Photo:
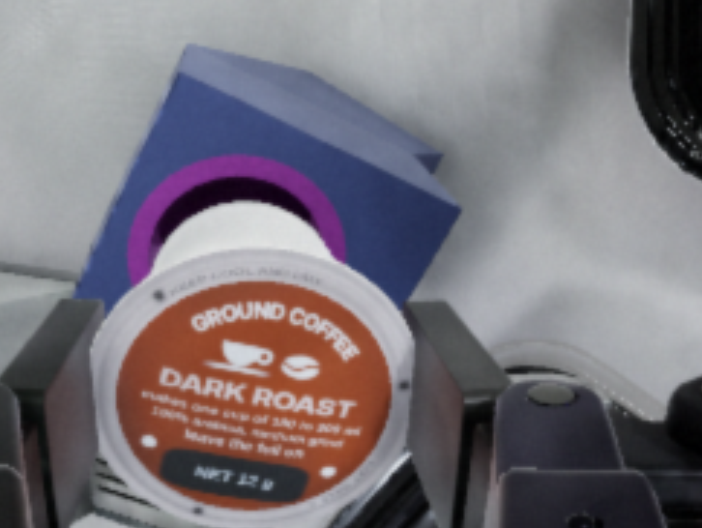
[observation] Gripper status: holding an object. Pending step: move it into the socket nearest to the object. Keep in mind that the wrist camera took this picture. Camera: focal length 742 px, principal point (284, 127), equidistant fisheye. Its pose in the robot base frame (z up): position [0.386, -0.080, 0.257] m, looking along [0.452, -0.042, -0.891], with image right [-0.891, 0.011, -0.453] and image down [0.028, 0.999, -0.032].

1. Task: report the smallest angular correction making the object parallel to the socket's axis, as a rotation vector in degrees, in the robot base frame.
[-2, 0, -1]
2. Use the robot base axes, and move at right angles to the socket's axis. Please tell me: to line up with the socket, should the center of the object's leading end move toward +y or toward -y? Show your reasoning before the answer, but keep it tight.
Move to the right ≈ -1.0 mm, along [-0.85, -0.07, -0.52]
Move away from the viewer ≈ 6.1 mm, along [0.09, 0.96, -0.28]
y: -1.0 × -0.07 + 6.1 × 0.96 = 5.9 mm
=> +y
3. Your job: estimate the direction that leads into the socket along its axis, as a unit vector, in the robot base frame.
[0.51, -0.28, -0.81]
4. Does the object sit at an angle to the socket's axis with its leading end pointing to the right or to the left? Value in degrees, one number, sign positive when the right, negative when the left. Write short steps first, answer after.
Leading end at (243, 287)
30 mm back along its center line: (250, 358)
If it were straight, that would be at (251, 366)
The difference has a component of 0.7 px to the left
At about 6.06 px/mm, that's 0.7 / 6.06 = 0.1 mm
Its rear end leans asin(0.1 / 30) = 0° that way
=> 0
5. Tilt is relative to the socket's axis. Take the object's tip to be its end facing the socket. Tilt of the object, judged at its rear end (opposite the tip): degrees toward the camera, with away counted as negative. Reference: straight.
3°
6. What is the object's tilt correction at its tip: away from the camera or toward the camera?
The tip needs 3° toward the camera.
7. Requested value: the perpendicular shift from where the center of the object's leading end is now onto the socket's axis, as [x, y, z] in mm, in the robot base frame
[1.4, 5.9, -1.2]
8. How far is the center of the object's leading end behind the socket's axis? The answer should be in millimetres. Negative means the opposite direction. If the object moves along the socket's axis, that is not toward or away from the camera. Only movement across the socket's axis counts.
-6.1
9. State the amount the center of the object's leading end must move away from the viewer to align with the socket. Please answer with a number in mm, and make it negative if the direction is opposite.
6.1
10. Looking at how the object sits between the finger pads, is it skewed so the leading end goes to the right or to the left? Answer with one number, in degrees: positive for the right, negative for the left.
-2
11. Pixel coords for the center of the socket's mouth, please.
(237, 260)
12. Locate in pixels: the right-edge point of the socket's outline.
(324, 252)
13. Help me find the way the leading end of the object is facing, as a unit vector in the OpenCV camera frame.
[-0.09, -0.19, 0.98]
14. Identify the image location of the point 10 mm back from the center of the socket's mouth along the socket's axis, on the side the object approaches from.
(238, 278)
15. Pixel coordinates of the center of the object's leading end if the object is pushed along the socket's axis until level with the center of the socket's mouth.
(239, 236)
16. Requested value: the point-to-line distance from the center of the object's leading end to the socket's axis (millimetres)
6.2 mm
